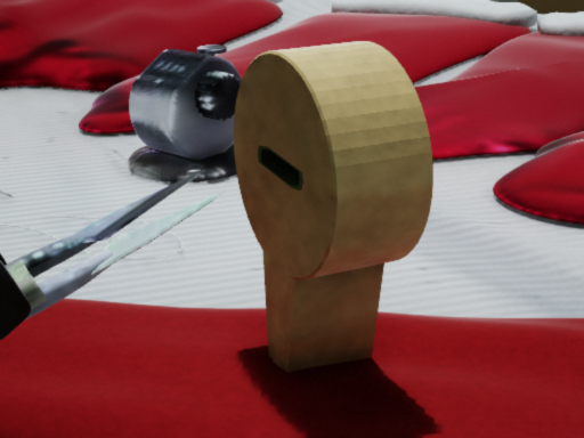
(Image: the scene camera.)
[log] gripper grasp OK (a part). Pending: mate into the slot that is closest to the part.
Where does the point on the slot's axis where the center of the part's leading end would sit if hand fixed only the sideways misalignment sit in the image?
(205, 178)

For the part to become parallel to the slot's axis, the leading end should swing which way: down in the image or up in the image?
Down

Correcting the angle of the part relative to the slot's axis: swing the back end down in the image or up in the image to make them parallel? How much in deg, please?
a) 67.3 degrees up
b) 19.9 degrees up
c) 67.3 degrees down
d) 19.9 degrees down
b

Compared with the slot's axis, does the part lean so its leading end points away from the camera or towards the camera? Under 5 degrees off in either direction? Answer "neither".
Towards

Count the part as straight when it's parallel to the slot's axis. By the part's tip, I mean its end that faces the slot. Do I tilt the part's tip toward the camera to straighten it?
No.

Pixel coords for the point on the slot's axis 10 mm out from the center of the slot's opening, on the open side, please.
(242, 172)

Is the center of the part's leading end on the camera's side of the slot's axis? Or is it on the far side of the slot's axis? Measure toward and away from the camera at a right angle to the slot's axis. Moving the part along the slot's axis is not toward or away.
Camera's side

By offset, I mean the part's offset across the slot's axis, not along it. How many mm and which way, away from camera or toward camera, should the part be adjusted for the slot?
7.3 mm away from the camera.

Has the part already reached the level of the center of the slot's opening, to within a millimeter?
No

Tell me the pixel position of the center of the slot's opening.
(279, 167)

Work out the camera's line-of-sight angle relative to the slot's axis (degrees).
65.3 degrees

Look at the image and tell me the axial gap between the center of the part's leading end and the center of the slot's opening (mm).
19.8 mm

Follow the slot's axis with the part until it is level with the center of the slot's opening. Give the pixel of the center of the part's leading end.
(292, 167)

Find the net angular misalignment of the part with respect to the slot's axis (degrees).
22.0 degrees
